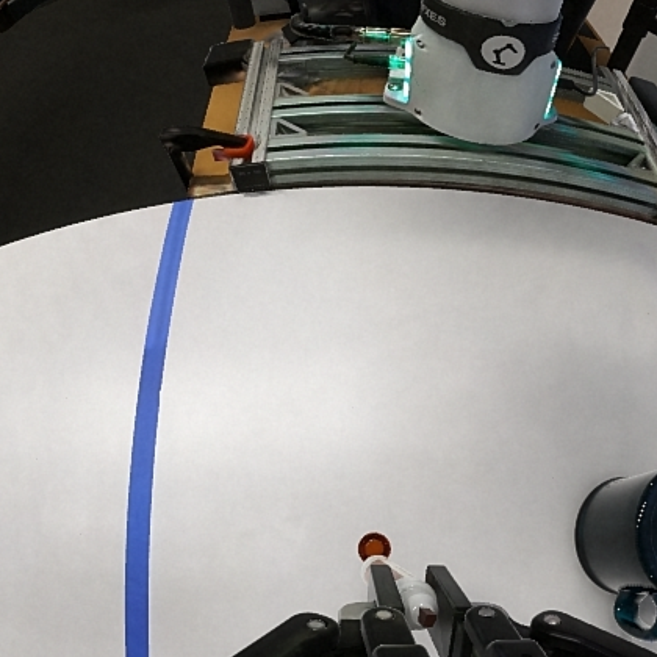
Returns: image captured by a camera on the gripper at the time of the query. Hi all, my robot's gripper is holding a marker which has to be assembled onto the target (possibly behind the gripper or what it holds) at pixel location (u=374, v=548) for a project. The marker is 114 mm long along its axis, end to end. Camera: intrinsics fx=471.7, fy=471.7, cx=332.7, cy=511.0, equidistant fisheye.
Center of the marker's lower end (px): (377, 571)
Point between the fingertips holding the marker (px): (405, 590)
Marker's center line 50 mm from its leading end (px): (393, 587)
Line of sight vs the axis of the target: 2°
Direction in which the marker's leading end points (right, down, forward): [-0.04, 0.00, 1.00]
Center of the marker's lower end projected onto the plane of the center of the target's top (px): (377, 571)
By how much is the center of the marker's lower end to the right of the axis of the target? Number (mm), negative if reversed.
1.3
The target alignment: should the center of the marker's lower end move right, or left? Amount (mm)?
Left, 1.3 mm
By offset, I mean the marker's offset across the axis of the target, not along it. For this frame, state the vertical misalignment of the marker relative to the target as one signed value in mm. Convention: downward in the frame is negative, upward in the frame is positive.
-11.9 mm
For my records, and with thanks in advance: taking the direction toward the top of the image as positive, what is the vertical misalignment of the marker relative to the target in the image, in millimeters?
-11.9 mm
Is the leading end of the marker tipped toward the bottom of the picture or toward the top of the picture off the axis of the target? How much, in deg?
Up, 5°
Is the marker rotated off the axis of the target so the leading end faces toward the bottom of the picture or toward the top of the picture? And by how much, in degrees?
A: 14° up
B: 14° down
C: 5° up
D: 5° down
C
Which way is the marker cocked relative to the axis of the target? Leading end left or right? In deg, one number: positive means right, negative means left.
-6
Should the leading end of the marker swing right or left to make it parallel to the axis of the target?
Right
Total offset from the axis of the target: 12.0 mm
